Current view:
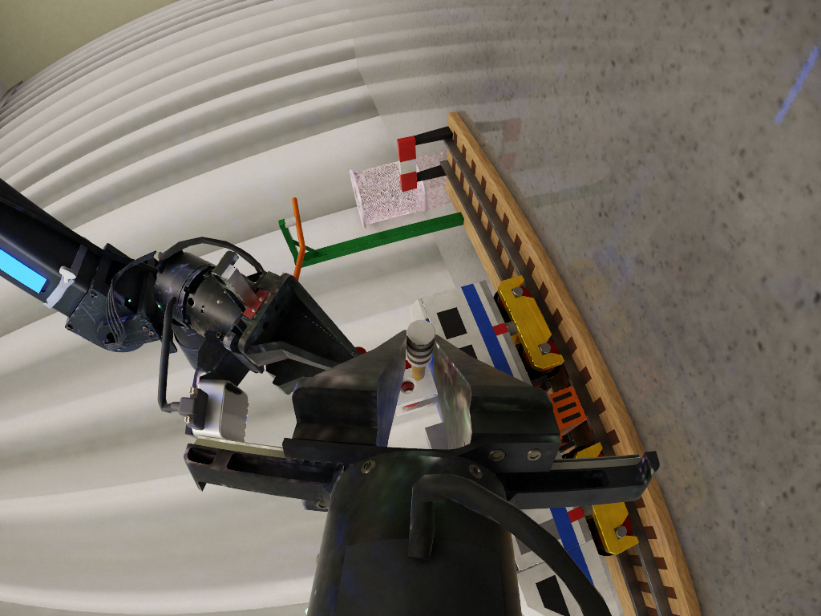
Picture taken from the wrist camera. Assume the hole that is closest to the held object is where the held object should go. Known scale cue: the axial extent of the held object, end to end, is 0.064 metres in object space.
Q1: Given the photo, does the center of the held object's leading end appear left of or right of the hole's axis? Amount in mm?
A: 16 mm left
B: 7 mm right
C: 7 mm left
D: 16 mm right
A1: B

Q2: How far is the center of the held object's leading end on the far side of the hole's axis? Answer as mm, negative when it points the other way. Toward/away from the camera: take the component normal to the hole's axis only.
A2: 1

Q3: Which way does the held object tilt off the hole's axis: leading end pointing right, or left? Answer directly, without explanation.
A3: Left
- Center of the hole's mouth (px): (407, 385)
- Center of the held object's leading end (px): (417, 378)
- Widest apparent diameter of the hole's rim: 16 px
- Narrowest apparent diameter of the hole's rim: 15 px
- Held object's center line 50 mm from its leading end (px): (420, 344)
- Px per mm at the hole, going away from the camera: 1.5
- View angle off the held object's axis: 21 deg
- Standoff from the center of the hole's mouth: 10 mm
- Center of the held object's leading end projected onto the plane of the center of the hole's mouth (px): (417, 383)
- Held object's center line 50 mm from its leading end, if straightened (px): (417, 345)
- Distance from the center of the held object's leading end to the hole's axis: 7 mm
